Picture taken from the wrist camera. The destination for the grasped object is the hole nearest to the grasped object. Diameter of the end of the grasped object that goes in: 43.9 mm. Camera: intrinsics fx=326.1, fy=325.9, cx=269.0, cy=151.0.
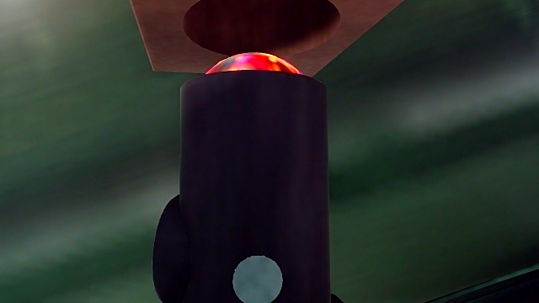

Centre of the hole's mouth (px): [262, 30]
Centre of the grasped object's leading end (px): [254, 57]
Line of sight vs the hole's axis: 65°
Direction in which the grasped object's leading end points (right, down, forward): [-0.01, -1.00, 0.05]
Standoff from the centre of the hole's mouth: 8.8 mm
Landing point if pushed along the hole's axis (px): [253, 29]

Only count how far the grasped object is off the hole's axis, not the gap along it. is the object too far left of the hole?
yes

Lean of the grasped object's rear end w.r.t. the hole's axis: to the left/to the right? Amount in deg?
Left, 1°

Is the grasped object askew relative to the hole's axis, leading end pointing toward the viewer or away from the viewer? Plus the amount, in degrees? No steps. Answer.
Toward, 1°
